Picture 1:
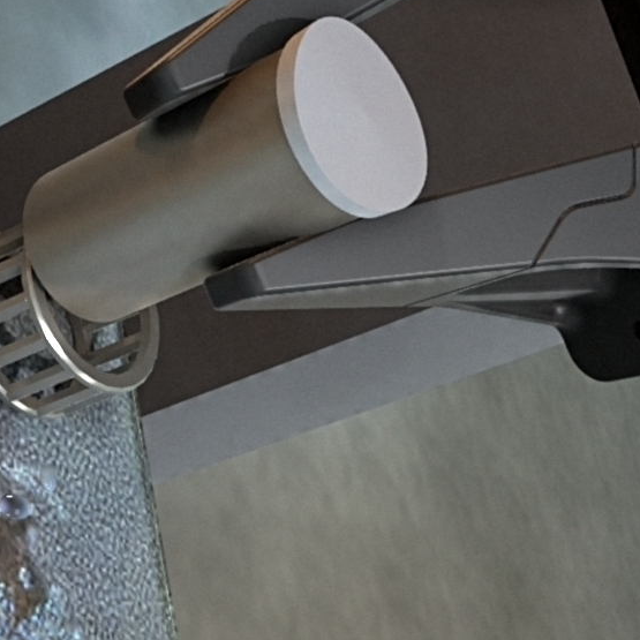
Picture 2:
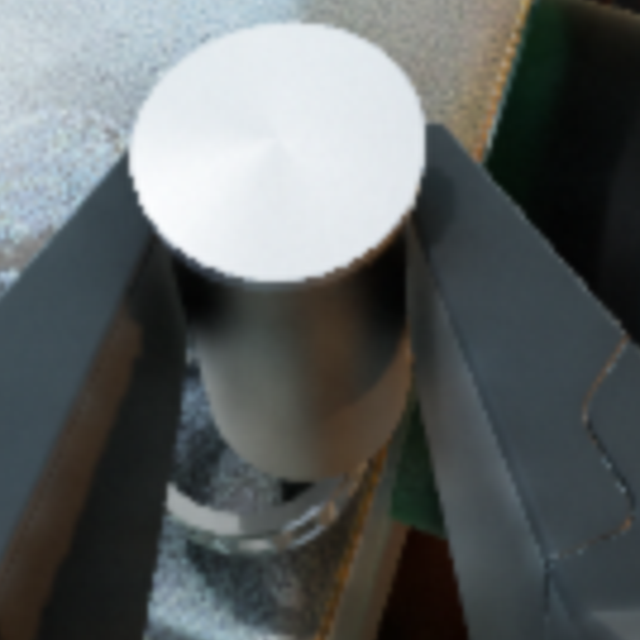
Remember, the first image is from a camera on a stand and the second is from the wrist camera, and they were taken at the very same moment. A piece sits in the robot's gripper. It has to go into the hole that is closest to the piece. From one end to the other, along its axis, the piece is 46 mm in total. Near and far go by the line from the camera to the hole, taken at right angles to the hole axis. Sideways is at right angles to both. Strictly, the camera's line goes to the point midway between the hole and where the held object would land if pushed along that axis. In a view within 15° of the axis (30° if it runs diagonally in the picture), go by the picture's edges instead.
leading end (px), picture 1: [82, 246]
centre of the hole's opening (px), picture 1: [97, 297]
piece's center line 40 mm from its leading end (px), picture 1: [323, 133]
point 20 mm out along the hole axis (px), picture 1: [222, 243]
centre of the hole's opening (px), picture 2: [246, 402]
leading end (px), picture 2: [309, 379]
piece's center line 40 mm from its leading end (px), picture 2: [283, 178]
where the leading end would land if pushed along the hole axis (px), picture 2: [309, 384]
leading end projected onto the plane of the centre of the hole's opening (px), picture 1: [70, 252]

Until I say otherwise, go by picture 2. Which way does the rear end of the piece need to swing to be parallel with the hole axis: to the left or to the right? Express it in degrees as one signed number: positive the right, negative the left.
0.6

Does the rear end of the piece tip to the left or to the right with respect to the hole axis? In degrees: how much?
left, 0.6 deg

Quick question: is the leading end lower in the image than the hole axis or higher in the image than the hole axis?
higher

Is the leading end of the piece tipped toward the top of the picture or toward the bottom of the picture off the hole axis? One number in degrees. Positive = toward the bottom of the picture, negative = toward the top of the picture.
8.5

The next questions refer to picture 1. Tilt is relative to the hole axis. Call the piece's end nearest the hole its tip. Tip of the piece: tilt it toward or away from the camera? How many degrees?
Toward, 8.5°

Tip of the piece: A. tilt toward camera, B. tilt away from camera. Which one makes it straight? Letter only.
A
